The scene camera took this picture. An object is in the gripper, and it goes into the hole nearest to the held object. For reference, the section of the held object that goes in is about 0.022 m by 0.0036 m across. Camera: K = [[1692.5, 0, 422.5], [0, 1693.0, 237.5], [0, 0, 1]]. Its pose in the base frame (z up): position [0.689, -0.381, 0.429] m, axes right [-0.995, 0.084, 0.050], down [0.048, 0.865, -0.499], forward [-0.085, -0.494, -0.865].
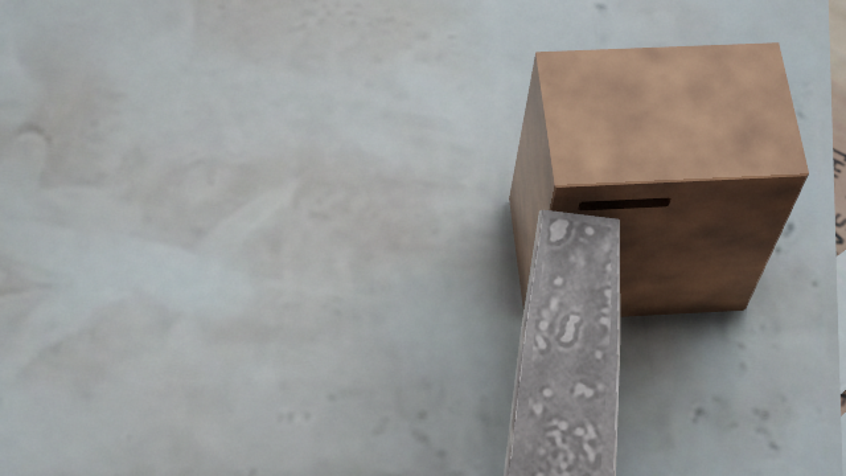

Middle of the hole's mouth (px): (624, 204)
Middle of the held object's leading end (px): (579, 215)
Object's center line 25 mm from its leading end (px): (572, 316)
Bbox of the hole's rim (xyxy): [577, 197, 671, 210]
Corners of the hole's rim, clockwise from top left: (579, 201), (671, 197), (668, 206), (577, 210)
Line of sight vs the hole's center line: 60 deg
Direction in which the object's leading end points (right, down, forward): [0.09, -0.96, 0.25]
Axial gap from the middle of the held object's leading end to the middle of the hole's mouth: 3 mm
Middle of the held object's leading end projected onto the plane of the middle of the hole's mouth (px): (577, 203)
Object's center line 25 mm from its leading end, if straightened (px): (593, 307)
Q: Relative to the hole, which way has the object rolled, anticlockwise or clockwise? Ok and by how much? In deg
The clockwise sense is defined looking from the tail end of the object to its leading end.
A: 4 deg clockwise
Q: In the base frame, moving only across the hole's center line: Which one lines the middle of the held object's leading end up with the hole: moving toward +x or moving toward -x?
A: -x
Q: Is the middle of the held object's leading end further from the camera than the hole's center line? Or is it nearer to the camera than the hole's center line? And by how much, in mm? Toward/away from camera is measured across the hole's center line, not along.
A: 4 mm nearer
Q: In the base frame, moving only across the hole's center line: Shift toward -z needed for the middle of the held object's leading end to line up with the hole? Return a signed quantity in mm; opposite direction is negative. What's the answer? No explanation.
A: 1
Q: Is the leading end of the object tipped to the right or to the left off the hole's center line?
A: Right
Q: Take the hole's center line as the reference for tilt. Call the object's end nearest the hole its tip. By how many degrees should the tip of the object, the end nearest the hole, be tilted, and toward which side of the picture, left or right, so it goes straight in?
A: 12° to the left
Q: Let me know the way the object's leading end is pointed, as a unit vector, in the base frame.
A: [-0.16, -0.95, 0.27]
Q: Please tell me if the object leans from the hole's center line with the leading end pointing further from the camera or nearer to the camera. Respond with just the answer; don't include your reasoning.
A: Nearer
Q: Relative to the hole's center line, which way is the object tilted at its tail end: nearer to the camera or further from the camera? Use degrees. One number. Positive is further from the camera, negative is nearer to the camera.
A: 13
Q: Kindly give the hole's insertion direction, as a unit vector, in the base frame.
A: [0.00, -1.00, 0.00]
